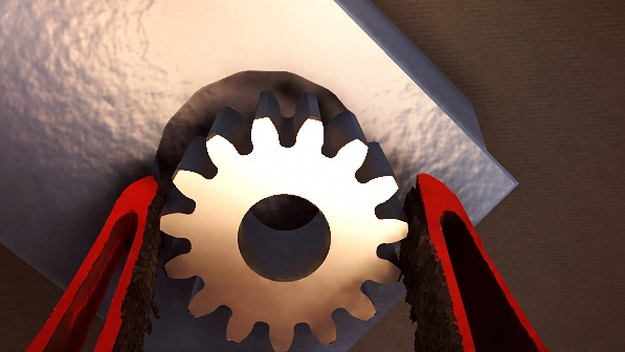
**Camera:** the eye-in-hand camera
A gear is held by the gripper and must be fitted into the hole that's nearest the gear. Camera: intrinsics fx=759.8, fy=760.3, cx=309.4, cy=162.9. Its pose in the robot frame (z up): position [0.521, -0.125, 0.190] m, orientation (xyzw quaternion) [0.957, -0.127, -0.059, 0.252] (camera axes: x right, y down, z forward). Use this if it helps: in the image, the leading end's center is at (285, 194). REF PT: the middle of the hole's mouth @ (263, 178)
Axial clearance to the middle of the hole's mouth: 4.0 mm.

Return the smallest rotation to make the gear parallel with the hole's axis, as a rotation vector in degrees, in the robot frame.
[2, 4, -1]
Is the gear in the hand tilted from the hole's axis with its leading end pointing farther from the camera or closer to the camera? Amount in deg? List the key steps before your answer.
If it were straight, the gear would be seen about 19° from end-on
It's seen about 17° from end-on
Its tail end leans 19 - 17 = 2° closer to the camera, so its leading end points farther from the camera
Final answer: 2° farther
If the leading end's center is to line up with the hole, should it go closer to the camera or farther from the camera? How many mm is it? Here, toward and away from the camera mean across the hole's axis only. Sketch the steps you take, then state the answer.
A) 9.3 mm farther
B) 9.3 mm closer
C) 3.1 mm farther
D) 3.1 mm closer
Leading end at (285, 194), hole at (263, 178)
Gap along the axis ≈ 4.0 mm
Pushed straight in, it lands at (283, 188)
Its miss has a component of 14.3 px farther from the camera
Scale that way ≈ 4.67 px/mm
Offset = 14.3 / 4.67 = 3.1 mm
Final answer: D
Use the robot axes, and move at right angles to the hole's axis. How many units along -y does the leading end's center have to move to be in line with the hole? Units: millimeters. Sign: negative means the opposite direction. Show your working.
Move right ≈ -3.4 mm, along [0.97, -0.10, -0.21]
Move farther from the camera ≈ -3.1 mm, along [-0.05, -0.98, 0.20]
y: -3.4 × -0.1 + -3.1 × -0.98 = 3.4 mm
Final answer: -3.4
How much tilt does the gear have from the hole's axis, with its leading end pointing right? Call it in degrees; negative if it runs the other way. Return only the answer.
5
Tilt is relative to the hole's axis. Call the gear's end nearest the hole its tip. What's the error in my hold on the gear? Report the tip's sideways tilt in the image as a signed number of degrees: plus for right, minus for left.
5°
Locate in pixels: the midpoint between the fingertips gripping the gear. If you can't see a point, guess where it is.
(285, 194)
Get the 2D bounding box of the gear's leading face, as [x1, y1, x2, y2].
[179, 90, 390, 293]
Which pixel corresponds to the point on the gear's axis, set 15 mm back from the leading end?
(284, 218)
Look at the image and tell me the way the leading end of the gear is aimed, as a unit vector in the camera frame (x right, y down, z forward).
[-0.03, -0.25, 0.97]
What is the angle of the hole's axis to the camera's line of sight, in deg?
17
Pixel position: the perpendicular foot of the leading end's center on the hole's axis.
(265, 184)
